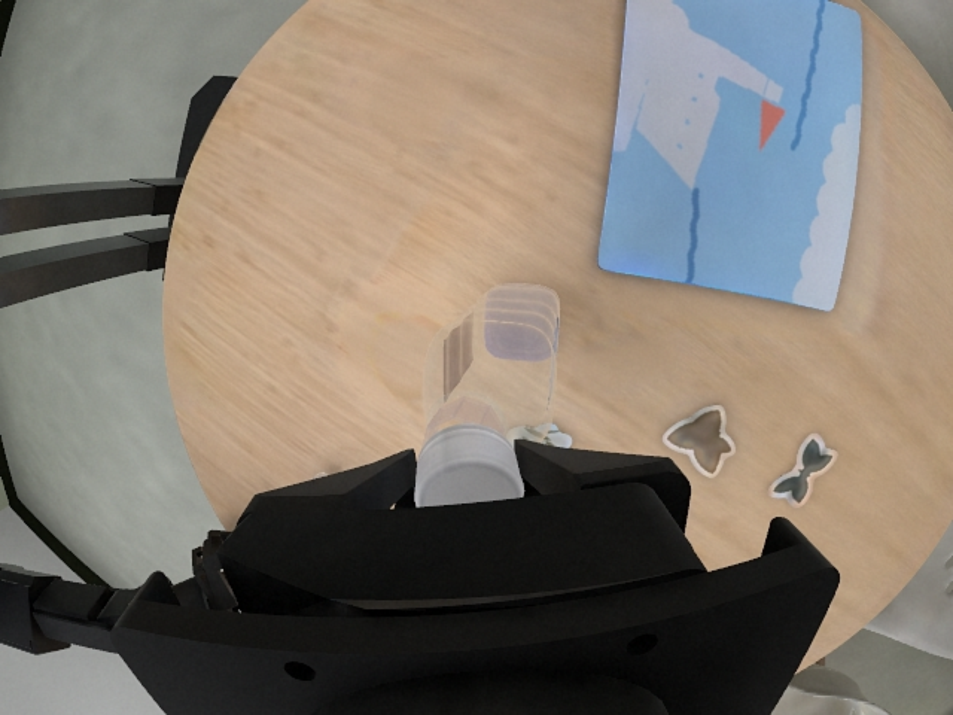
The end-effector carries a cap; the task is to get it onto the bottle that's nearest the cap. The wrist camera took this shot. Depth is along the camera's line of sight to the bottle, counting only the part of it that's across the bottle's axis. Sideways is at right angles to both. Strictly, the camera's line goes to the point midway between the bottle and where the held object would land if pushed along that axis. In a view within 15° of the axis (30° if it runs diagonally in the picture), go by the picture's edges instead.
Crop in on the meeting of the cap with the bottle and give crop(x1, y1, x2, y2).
crop(370, 390, 530, 550)
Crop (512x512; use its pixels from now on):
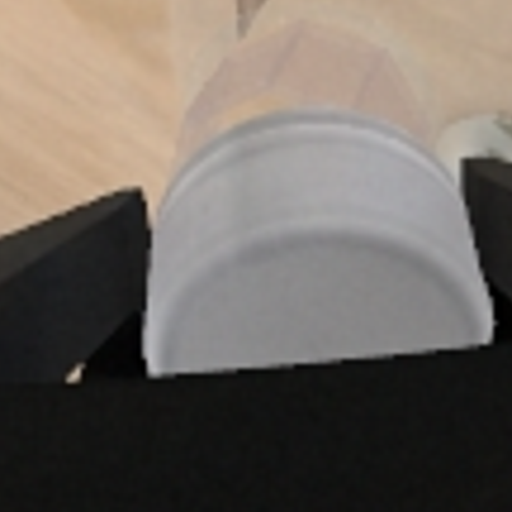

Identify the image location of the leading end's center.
[310, 229]

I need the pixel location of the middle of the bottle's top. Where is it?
[282, 196]

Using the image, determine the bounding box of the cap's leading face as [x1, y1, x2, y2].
[159, 99, 460, 345]

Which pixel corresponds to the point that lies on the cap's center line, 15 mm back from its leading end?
[317, 320]

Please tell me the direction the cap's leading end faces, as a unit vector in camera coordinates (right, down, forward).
[-0.07, -0.39, 0.92]

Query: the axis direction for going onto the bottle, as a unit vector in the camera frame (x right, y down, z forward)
[0.20, -0.29, 0.94]

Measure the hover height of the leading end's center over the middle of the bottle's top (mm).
6.0

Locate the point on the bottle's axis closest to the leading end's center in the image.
[269, 223]

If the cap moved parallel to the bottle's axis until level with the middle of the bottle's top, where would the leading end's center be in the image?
[322, 202]

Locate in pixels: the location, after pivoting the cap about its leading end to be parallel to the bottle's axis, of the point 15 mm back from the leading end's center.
[275, 306]

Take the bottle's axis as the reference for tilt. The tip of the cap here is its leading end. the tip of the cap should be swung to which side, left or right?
right

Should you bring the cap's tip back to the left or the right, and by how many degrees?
The right, 16°
